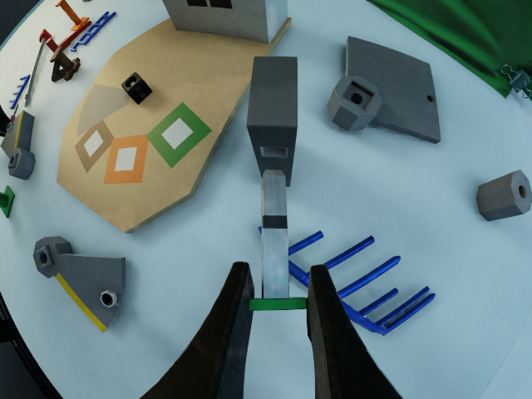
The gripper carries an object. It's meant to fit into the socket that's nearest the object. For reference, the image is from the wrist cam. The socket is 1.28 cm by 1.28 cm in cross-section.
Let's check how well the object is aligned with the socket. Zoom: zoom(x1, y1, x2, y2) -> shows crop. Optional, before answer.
zoom(210, 120, 350, 260)
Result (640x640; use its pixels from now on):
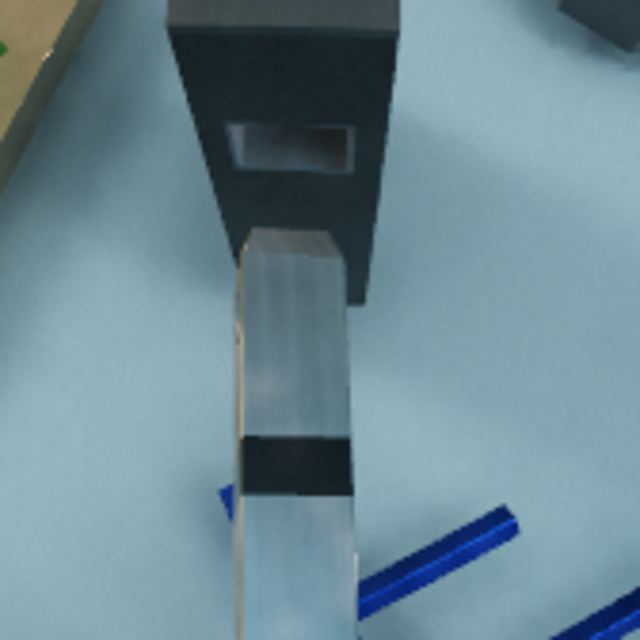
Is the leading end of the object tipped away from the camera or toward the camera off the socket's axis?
away
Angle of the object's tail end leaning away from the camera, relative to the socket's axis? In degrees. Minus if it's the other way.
-11
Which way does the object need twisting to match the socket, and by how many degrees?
Counterclockwise, 8°
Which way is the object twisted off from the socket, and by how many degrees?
Clockwise, 8°
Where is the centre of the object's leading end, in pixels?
[286, 245]
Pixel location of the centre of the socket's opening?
[292, 149]
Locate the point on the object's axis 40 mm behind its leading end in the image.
[293, 607]
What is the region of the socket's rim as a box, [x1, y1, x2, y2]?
[229, 124, 350, 171]
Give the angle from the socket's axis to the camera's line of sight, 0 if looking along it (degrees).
68°
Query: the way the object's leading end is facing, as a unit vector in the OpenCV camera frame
[-0.01, -0.93, 0.37]
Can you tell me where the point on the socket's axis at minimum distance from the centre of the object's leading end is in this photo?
[287, 239]
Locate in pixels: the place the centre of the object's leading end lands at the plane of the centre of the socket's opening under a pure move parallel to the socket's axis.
[291, 157]
